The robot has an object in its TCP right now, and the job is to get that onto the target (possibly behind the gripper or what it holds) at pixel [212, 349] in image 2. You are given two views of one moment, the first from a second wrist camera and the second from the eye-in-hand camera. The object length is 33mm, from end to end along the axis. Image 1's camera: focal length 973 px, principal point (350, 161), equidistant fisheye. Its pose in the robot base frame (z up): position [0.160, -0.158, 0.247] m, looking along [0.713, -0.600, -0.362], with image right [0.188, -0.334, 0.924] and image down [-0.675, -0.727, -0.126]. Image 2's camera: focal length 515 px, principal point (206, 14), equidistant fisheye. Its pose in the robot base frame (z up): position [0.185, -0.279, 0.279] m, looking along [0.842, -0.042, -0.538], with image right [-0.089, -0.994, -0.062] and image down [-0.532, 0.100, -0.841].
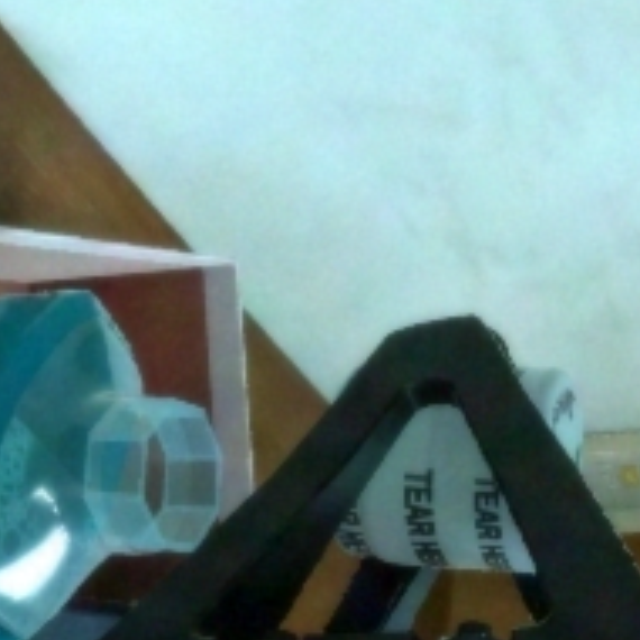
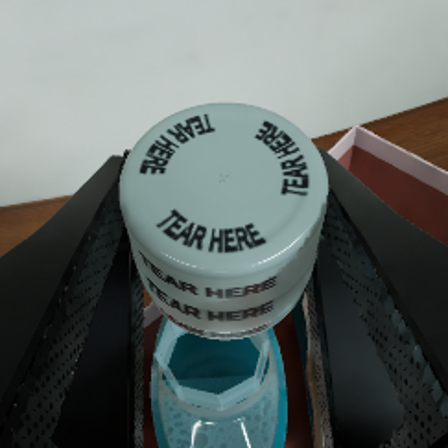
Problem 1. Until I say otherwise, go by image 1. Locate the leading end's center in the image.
(362, 457)
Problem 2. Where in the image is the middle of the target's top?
(183, 477)
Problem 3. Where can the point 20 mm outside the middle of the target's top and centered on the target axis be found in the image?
(292, 479)
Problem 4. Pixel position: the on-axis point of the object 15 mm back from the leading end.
(451, 464)
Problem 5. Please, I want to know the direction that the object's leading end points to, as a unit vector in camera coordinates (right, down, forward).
[-0.90, 0.05, 0.43]
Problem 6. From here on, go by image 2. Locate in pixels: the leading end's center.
(226, 265)
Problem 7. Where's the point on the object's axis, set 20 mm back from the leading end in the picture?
(224, 217)
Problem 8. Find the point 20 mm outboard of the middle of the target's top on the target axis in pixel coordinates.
(206, 316)
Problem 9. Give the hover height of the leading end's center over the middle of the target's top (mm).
28.5
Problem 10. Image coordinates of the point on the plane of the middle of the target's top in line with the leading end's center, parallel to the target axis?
(229, 321)
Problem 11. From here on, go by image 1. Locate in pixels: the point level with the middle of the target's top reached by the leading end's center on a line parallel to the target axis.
(207, 457)
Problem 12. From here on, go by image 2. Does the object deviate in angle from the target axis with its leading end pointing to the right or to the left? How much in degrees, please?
1° left
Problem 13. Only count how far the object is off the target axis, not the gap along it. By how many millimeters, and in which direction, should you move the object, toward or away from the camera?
7.0 mm toward the camera
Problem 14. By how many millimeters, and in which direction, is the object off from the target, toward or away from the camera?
7.0 mm away from the camera
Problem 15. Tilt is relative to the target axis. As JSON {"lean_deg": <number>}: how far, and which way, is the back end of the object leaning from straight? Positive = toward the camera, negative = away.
{"lean_deg": 6}
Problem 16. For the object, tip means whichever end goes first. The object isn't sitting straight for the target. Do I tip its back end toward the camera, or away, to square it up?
Away
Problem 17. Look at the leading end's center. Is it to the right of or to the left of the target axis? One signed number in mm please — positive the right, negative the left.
+4.8
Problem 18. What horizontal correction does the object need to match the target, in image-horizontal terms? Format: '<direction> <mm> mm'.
left 4.8 mm
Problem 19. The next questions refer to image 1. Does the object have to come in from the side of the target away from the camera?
Yes
